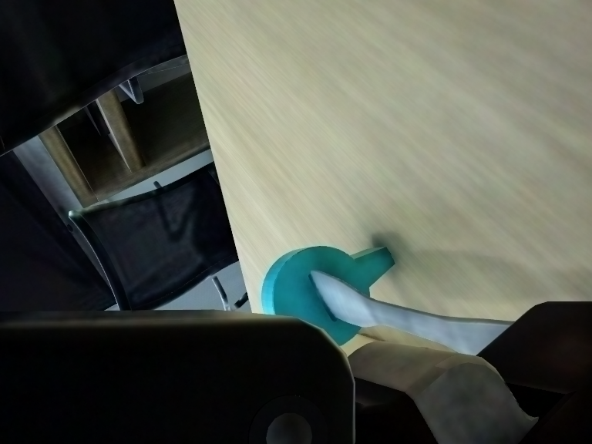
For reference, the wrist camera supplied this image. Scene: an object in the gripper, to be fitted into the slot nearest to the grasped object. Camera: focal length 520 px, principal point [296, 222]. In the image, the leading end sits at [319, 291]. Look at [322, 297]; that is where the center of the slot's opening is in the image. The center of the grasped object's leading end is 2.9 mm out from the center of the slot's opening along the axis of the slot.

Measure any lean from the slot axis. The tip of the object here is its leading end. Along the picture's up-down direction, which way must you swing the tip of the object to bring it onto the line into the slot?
Downward

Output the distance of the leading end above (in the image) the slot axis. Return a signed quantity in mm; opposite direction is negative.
2.5

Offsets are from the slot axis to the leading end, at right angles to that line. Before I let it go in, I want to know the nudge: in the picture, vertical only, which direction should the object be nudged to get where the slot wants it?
Down

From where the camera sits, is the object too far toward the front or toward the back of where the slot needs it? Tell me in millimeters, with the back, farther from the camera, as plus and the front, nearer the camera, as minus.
-2.6 mm

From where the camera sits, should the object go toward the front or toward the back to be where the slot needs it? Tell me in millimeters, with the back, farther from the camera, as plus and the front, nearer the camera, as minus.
+2.6 mm

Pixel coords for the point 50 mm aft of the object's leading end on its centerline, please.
[366, 305]

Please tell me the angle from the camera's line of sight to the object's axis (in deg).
19°

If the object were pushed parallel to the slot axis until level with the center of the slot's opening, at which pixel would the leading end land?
[317, 291]

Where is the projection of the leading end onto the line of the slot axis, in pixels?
[325, 298]
